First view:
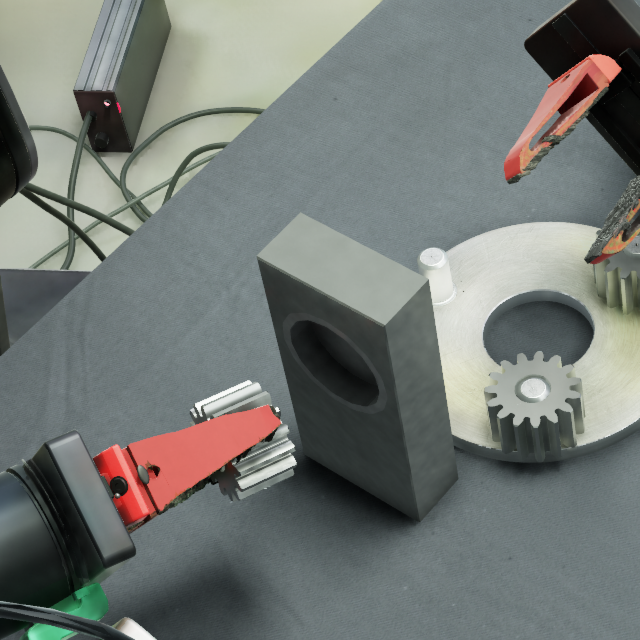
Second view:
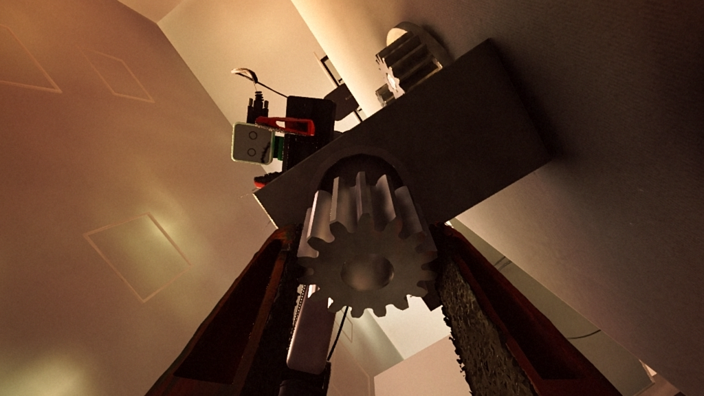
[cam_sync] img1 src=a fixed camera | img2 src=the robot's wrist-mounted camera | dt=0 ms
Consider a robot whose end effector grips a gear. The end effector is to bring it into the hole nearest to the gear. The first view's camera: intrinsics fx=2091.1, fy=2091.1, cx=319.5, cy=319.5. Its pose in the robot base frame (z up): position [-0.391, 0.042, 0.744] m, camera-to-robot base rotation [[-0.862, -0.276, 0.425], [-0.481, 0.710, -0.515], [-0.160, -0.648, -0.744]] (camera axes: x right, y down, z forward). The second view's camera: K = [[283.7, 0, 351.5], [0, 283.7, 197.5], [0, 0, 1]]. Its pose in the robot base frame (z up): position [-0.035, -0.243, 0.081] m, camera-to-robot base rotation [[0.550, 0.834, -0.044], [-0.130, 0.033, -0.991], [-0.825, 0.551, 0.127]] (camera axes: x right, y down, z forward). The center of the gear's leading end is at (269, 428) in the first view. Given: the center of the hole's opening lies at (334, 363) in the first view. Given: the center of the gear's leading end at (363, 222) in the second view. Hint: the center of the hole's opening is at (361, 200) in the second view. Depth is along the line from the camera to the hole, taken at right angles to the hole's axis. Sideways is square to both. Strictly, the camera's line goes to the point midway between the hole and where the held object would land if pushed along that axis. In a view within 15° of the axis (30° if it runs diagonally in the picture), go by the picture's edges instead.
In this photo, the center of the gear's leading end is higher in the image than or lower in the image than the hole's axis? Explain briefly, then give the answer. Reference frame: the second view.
Leading end at (363, 222), hole at (361, 200)
Gap along the axis ≈ 40.1 mm
Pushed straight in, it lands at (362, 201)
Its miss has a component of 1.3 px toward the bottom of the picture
Scale that way ≈ 1.93 px/mm
Offset = 1.3 / 1.93 = 0.7 mm
Answer: lower

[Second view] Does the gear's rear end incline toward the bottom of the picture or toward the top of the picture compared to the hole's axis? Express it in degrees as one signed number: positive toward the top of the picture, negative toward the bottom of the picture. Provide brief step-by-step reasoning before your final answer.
Leading end at (363, 222)
20 mm back along its center line: (366, 260)
If it were straight, that would be at (364, 240)
The difference has a component of 21.9 px toward the bottom of the picture
At about 3.11 px/mm, that's 21.9 / 3.11 = 7.0 mm
Its rear end leans asin(7.0 / 20) = 20° that way, so its leading end points toward the top of the picture
Answer: -20

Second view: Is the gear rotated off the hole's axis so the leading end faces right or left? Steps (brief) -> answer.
Leading end at (363, 222)
20 mm back along its center line: (366, 260)
If it were straight, that would be at (364, 240)
The difference has a component of 2.2 px right
At about 3.28 px/mm, that's 2.2 / 3.28 = 0.7 mm
Its rear end leans asin(0.7 / 20) = 2° that way, so its leading end points left
Answer: left

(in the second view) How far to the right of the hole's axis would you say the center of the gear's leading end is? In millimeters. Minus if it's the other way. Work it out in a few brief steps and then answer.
Leading end at (363, 222), hole at (361, 200)
Gap along the axis ≈ 40.1 mm
Pushed straight in, it lands at (362, 201)
Its miss has a component of 0.8 px right
Scale that way ≈ 1.97 px/mm
Offset = 0.8 / 1.97 = 0.4 mm
Answer: 0.4
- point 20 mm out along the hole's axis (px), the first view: (303, 396)
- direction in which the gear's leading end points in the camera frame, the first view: [0.85, -0.37, 0.37]
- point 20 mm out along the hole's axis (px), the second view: (362, 208)
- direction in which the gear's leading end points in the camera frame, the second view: [-0.01, -0.52, 0.86]
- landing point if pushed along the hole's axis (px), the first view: (332, 362)

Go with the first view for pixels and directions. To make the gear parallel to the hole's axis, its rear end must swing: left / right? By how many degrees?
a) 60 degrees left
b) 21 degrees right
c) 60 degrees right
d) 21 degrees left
b

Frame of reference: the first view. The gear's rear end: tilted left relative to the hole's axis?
yes
